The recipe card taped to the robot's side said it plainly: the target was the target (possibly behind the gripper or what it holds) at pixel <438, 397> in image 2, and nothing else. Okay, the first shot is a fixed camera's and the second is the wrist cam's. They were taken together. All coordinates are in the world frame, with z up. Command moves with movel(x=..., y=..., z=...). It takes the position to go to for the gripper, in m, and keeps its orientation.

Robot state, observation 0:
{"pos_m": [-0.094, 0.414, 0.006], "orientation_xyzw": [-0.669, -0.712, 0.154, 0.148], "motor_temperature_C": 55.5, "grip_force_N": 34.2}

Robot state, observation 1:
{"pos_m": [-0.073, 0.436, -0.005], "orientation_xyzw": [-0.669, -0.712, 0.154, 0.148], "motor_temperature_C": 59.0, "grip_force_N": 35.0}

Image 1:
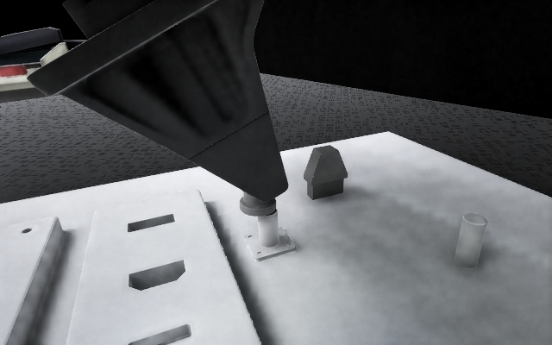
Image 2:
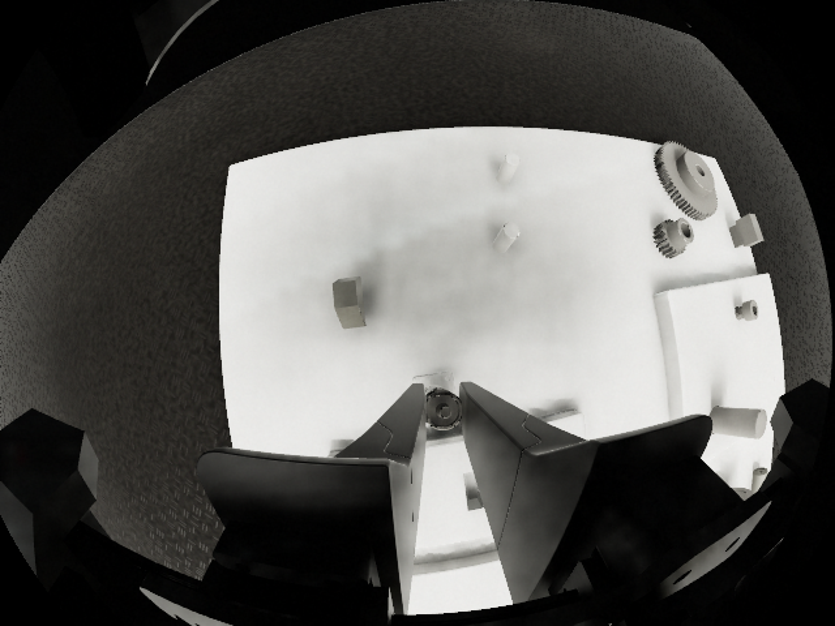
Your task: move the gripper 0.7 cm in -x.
movel(x=-0.080, y=0.436, z=-0.005)
